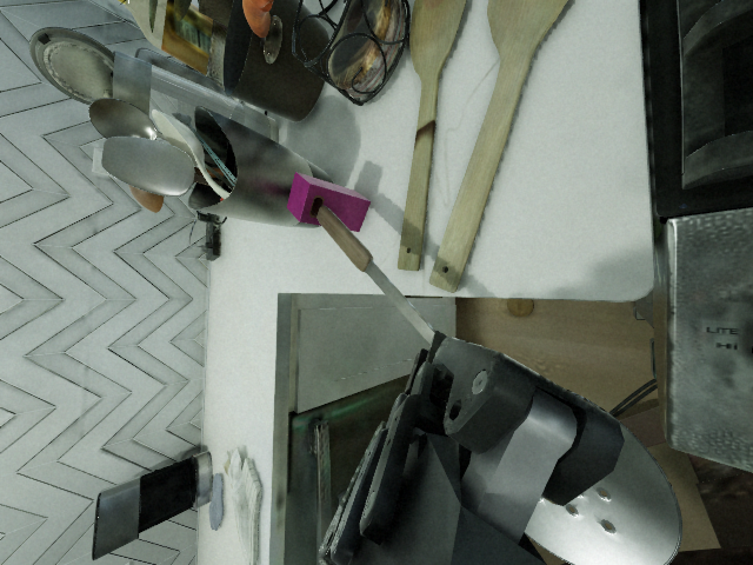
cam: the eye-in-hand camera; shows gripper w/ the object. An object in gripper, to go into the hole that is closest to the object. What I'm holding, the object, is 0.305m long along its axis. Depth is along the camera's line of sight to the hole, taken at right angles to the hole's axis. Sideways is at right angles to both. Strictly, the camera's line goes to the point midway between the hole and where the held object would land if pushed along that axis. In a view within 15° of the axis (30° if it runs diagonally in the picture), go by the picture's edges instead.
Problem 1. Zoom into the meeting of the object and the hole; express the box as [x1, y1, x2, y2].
[270, 160, 390, 280]
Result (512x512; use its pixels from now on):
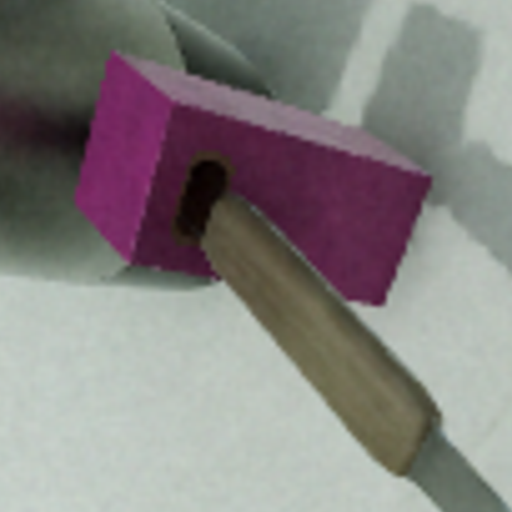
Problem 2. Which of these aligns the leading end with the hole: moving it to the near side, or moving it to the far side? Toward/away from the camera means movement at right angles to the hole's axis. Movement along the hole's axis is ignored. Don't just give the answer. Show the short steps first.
Leading end at (218, 219), hole at (202, 200)
Gap along the axis ≈ 3.8 mm
Pushed straight in, it lands at (212, 213)
Its miss has a component of 17.0 px to the far side
Scale that way ≈ 3.57 px/mm
Offset = 17.0 / 3.57 = 4.8 mm
So: Near side
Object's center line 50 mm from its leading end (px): (314, 325)
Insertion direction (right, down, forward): [-0.56, -0.57, 0.60]
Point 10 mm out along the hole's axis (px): (218, 215)
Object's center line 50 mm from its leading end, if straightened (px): (313, 308)
